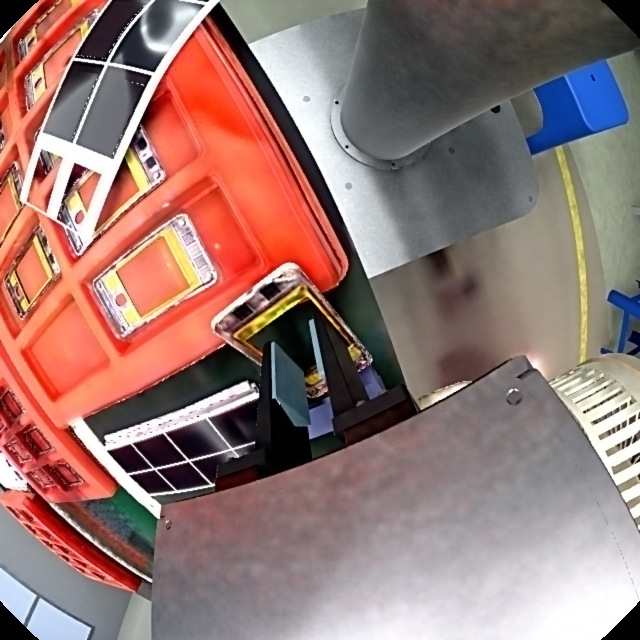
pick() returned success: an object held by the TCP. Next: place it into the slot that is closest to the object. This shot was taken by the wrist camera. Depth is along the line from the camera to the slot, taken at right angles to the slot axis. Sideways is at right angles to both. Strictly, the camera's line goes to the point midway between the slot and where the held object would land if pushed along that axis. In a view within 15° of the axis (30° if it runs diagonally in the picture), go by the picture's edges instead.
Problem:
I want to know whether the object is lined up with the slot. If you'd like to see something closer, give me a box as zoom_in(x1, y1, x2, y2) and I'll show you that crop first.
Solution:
zoom_in(190, 230, 440, 480)
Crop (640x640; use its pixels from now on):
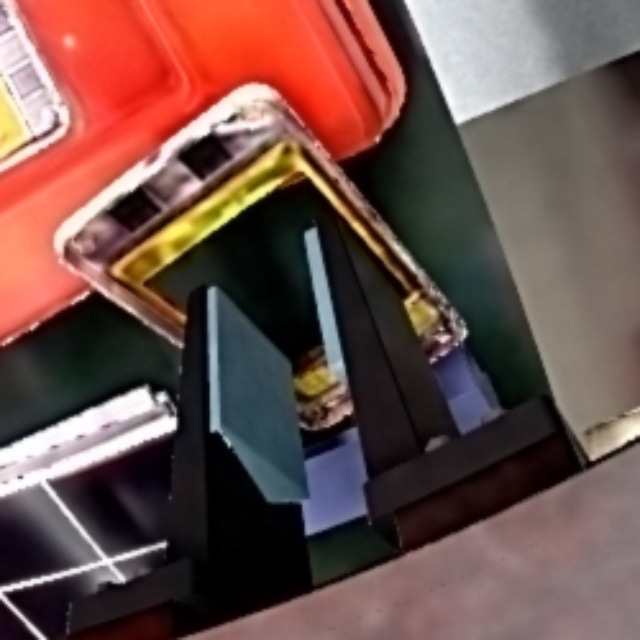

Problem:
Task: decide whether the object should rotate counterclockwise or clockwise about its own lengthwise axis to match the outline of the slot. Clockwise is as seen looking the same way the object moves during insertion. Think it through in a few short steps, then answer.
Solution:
Across its leading end, its midline runs from (317, 425) to (463, 332)
Matched to the slot, that would run from (314, 417) to (467, 340)
So it's rolled about 7° counterclockwise
Answer: Clockwise

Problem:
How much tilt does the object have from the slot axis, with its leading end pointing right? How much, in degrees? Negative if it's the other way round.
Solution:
6

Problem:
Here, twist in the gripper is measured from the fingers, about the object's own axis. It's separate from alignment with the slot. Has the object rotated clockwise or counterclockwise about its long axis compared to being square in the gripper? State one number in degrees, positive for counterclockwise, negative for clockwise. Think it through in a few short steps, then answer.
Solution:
Across its leading end, its midline runs from (317, 425) to (463, 332)
Square in the fingers, that would run from (315, 418) to (467, 339)
So it's rolled about 6° counterclockwise
Answer: 6

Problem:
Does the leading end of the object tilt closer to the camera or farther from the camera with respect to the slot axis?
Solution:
Farther

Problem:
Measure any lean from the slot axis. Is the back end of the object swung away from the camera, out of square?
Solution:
No

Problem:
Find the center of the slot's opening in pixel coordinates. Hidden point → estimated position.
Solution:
(330, 422)

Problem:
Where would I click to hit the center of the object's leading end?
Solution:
(389, 380)

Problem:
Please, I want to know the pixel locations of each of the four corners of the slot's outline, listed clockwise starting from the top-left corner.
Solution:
(246, 443), (414, 371), (423, 397), (249, 469)

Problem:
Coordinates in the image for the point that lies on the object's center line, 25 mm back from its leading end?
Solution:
(343, 340)

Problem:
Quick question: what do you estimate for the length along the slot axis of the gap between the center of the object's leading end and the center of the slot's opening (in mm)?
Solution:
10.0

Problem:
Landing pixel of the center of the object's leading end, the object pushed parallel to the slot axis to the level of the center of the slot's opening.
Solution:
(402, 397)
